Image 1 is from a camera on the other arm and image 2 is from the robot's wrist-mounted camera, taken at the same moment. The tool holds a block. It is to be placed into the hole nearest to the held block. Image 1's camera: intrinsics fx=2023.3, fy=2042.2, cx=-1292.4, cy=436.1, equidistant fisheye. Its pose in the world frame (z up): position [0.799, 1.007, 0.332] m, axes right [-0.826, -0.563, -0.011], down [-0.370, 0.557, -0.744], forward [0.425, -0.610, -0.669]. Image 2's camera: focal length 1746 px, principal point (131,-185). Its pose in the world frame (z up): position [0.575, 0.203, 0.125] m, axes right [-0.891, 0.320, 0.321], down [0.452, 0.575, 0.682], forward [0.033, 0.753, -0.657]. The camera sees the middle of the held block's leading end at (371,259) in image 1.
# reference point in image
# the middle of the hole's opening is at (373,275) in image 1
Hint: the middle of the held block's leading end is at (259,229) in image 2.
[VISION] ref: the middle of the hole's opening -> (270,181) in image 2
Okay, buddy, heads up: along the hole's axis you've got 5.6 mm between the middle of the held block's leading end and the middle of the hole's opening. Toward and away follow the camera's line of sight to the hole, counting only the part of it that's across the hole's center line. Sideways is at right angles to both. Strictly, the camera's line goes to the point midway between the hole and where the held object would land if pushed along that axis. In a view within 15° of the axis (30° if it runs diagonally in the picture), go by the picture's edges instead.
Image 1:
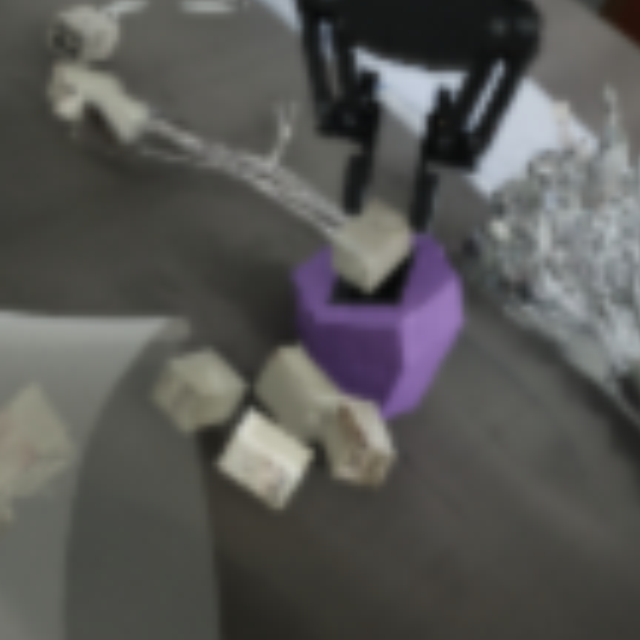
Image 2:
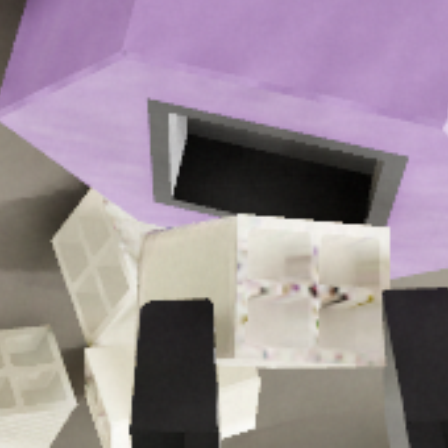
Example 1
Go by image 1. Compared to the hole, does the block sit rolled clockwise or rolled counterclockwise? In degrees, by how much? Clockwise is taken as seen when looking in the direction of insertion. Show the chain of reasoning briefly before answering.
Across its leading end, its midline runs from (352,247) to (390,272)
Matched to the hole, that would run from (347,255) to (395,264)
So it's rolled about 27° clockwise
=> 27° clockwise
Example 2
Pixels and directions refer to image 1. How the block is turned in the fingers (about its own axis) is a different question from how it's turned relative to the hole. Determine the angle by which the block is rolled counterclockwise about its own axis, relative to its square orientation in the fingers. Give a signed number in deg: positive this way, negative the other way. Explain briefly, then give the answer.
Across its leading end, its midline runs from (352,247) to (390,272)
Square in the fingers, that would run from (348,254) to (395,264)
So it's rolled about 26° clockwise
=> -26
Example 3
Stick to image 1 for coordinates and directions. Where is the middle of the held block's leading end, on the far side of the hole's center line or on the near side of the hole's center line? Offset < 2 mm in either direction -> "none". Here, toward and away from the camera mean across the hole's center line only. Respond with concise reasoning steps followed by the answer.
Image 1: leading end at (371,259), hole at (373,275)
Image 2: leading end at (259,229), hole at (270,181)
Let g be the gap along the axis, d the offset away from image 1's camera, and s the offset to the right in image 1
s ≈ 0.2 mm
In image 1 it looks 5.0 mm out along the axis: 0.84 g + 0.55 d = 5.0
In image 2 it looks 5.2 mm out along the axis: 0.95 g - 0.29 d - 0.11 s = 5.2
Solving: g = 5.6 mm, d = 0.5 mm
=> none
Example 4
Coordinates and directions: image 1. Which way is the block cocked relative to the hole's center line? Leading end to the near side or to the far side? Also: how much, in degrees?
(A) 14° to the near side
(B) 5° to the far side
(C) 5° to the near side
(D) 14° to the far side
D
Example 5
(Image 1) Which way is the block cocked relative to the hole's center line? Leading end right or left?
left
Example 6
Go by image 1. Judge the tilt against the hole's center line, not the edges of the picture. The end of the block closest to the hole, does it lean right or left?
It leans left.
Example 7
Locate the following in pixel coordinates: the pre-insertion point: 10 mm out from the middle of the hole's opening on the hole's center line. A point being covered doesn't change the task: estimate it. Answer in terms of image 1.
(369,249)
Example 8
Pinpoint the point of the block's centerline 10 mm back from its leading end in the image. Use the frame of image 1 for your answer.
(371,237)
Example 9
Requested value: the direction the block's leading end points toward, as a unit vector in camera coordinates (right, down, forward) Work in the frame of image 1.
[0.55, 0.63, 0.55]
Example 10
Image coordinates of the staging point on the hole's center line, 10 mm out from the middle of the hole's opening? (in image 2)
(250,271)
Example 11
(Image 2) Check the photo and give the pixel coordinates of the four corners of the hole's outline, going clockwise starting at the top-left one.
(168,112), (384,161), (360,242), (171,199)
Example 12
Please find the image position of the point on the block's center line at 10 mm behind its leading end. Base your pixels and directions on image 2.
(258,327)
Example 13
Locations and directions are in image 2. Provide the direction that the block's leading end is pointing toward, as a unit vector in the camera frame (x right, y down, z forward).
[0.04, -0.95, 0.32]
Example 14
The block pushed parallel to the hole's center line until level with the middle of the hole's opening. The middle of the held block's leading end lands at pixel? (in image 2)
(270,179)
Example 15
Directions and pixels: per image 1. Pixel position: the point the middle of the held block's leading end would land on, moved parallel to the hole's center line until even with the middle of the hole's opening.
(373,274)
